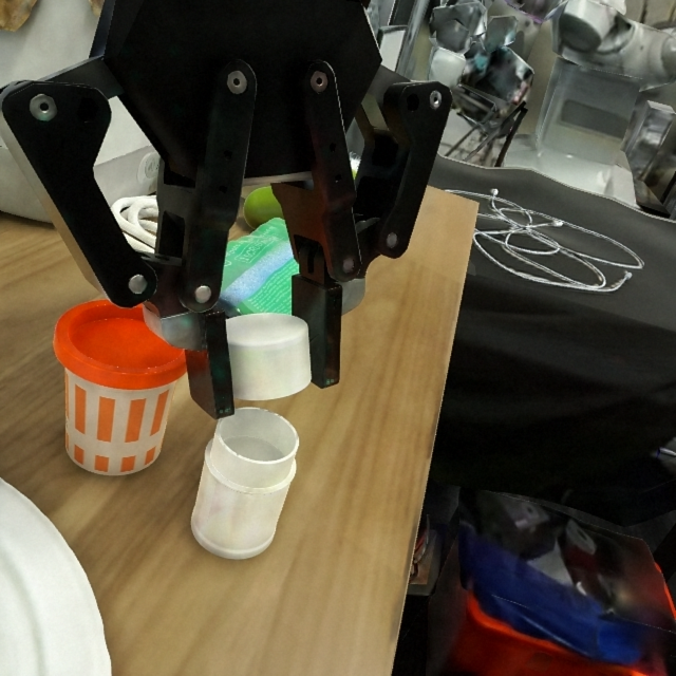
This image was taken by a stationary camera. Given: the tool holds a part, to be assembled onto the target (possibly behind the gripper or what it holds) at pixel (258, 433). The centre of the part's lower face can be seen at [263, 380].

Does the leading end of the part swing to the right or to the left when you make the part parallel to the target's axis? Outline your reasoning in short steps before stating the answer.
Leading end at [263, 380]
20 mm back along its center line: [259, 325]
If it were straight, that would be at [276, 332]
The difference has a component of 18.0 px to the left
At about 3.03 px/mm, that's 18.0 / 3.03 = 5.9 mm
Its upper end leans asin(5.9 / 20) = 17° that way, so its leading end points to the right
Answer: Left

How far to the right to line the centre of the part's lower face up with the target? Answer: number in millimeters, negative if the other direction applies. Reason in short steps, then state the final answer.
Leading end at [263, 380], target at [258, 433]
Gap along the axis ≈ 19.0 mm
Pushed straight on, it lands at [252, 423]
Its miss has a component of 7.5 px to the left
Scale that way ≈ 2.82 px/mm
Offset = 7.5 / 2.82 = 2.7 mm
Answer: 2.7

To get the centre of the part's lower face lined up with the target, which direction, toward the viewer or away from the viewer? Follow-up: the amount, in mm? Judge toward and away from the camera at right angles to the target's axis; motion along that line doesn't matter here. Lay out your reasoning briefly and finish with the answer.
Leading end at [263, 380], target at [258, 433]
Gap along the axis ≈ 19.0 mm
Pushed straight on, it lands at [252, 423]
Its miss has a component of 8.7 px away from the viewer
Scale that way ≈ 1.79 px/mm
Offset = 8.7 / 1.79 = 4.9 mm
Answer: Toward, 4.9 mm

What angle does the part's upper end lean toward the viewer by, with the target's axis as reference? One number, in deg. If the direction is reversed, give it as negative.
-11

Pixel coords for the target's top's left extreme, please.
[216, 423]

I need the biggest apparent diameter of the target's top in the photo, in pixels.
84 px

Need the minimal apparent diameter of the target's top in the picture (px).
54 px

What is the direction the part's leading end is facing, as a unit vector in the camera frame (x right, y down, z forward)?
[0.03, 0.94, 0.33]

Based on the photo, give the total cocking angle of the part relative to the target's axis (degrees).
20°
